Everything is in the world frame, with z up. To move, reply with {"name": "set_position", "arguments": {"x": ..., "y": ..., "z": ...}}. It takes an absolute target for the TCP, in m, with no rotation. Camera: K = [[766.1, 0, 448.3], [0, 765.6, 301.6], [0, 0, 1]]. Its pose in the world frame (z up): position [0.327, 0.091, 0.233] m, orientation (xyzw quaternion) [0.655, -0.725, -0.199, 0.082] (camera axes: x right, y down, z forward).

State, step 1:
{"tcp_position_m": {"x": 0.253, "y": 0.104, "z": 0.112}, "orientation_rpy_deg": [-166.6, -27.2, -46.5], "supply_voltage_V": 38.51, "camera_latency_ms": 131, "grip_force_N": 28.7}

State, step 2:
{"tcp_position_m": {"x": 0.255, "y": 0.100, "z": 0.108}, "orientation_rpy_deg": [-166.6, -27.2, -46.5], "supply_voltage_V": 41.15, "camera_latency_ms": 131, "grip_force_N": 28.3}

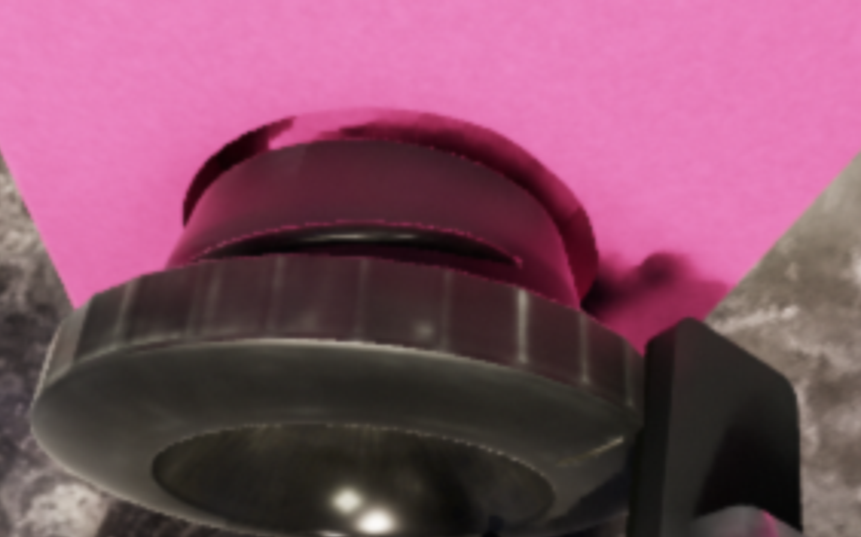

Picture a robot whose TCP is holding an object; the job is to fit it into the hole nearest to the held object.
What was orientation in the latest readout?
[-166.6, -27.2, -46.5]

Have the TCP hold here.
{"name": "set_position", "arguments": {"x": 0.255, "y": 0.100, "z": 0.108}}

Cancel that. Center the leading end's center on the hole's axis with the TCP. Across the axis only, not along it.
{"name": "set_position", "arguments": {"x": 0.253, "y": 0.098, "z": 0.107}}

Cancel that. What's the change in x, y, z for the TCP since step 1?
{"x": 0.002, "y": -0.004, "z": -0.004}
